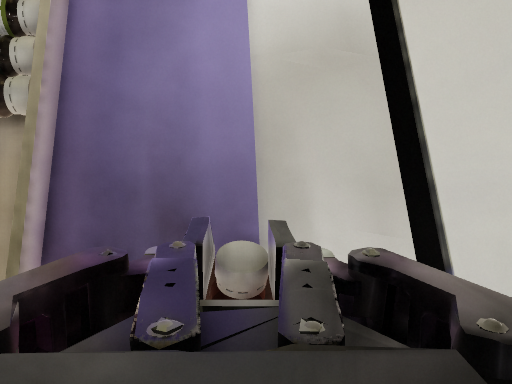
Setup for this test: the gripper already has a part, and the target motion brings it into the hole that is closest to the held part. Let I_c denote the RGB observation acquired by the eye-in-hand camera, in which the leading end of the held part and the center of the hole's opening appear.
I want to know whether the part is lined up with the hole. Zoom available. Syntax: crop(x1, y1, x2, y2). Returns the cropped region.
crop(170, 240, 280, 350)
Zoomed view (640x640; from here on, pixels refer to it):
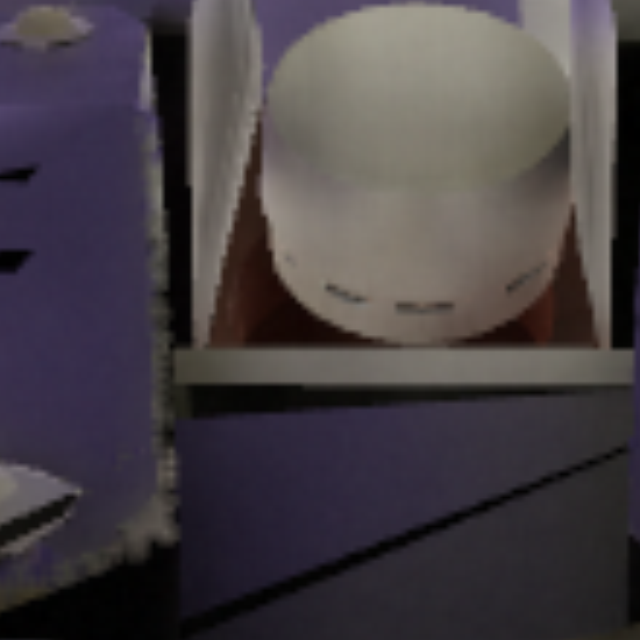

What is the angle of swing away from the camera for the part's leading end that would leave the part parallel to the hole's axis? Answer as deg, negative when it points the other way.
1

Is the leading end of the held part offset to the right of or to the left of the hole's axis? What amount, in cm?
right, 0.16 cm

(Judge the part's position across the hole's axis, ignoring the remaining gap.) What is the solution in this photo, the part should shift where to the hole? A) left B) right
A

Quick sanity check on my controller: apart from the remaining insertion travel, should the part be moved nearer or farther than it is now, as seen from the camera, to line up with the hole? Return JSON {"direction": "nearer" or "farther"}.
{"direction": "nearer"}

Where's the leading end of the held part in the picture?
(416, 241)

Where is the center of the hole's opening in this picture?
(392, 301)

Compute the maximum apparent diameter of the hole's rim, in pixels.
325 px

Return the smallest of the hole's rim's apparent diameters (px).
233 px

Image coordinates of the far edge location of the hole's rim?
(395, 190)

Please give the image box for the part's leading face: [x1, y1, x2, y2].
[271, 147, 560, 344]

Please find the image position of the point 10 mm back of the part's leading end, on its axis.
(419, 132)

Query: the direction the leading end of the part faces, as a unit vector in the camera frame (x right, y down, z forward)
[-0.04, 0.86, 0.51]

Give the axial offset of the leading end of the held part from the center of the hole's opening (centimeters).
0.26 cm

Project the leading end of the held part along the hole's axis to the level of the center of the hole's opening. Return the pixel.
(415, 268)
